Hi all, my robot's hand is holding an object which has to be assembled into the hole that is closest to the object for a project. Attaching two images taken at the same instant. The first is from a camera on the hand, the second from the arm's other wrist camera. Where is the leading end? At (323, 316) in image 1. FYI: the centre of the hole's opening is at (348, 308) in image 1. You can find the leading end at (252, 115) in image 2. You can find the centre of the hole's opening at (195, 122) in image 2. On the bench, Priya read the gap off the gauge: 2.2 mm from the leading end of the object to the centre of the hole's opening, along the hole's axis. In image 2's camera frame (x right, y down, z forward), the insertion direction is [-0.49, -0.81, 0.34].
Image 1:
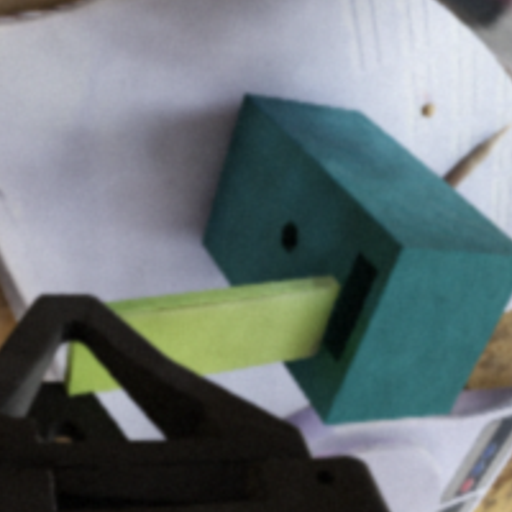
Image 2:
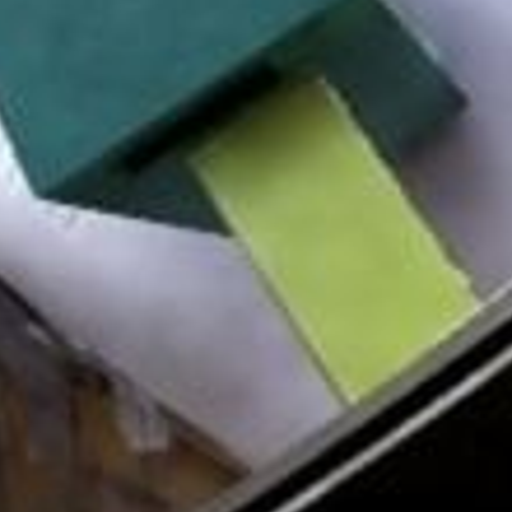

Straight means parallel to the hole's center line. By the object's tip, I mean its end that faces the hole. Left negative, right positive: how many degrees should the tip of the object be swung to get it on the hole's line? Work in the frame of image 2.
3°
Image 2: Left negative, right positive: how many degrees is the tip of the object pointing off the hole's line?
-3°
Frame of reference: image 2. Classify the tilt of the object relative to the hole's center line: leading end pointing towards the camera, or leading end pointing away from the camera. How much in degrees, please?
away, 6 degrees
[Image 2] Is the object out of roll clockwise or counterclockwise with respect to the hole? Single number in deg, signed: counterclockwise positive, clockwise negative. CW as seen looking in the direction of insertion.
-1
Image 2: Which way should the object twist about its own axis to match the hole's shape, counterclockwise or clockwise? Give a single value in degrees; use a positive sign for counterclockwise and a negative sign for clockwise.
1
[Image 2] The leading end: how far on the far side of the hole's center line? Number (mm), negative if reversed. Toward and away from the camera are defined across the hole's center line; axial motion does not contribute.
4.2
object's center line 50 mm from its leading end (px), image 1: (165, 339)
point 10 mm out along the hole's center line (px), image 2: (224, 175)
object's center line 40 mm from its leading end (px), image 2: (387, 318)
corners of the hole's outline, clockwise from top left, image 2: (102, 169), (265, 61), (286, 75), (131, 177)
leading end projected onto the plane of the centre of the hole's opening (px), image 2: (246, 104)
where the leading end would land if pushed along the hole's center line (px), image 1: (329, 316)
